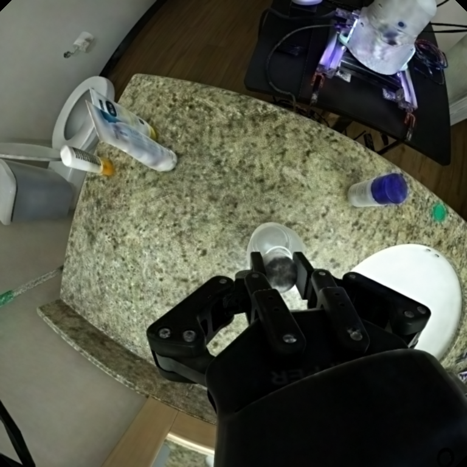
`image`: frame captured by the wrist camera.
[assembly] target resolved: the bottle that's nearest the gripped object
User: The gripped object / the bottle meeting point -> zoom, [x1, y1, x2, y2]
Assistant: [220, 210, 320, 310]
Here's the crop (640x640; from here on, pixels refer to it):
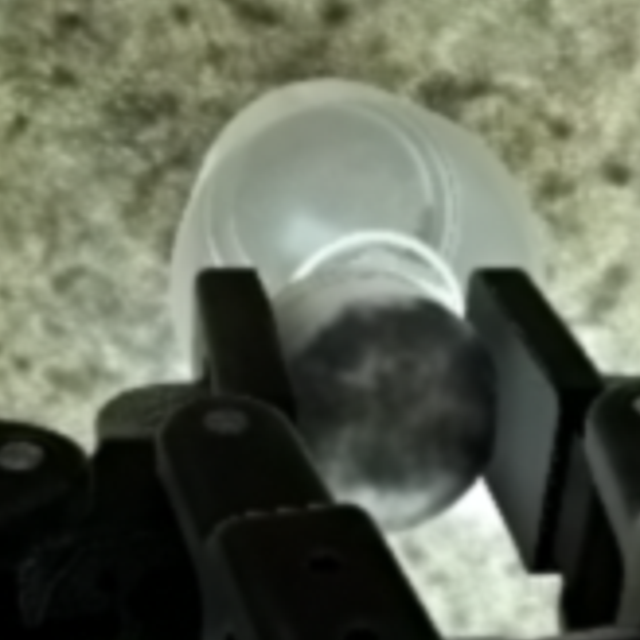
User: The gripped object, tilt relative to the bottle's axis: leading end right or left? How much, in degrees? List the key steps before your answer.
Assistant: Leading end at (350,375)
20 mm back along its center line: (381,416)
If it were straight, that would be at (360,415)
The difference has a component of 20.8 px right
At about 8.89 px/mm, that's 20.8 / 8.89 = 2.3 mm
Its rear end leans asin(2.3 / 20) = 7° that way, so its leading end points left
Answer: left, 7 deg
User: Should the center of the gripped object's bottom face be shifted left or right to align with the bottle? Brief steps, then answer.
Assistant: Leading end at (350,375), bottle at (386,353)
Gap along the axis ≈ 11.3 mm
Pushed straight on, it lands at (345,356)
Its miss has a component of 40.3 px left
Scale that way ≈ 7.46 px/mm
Offset = 40.3 / 7.46 = 5.4 mm
Answer: right
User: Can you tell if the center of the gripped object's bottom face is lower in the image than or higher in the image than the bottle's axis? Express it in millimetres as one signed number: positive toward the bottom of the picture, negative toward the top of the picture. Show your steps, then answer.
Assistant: Leading end at (350,375), bottle at (386,353)
Gap along the axis ≈ 11.3 mm
Pushed straight on, it lands at (345,356)
Its miss has a component of 3.6 px toward the bottom of the picture
Scale that way ≈ 7.3 px/mm
Offset = 3.6 / 7.3 = 0.5 mm
Answer: 0.5
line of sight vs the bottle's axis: 13 deg
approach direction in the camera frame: [0.12, -0.07, 0.99]
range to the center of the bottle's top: 19.1 cm
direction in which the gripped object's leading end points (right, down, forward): [0.01, -0.08, 1.00]
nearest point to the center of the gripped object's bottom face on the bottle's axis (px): (393,371)
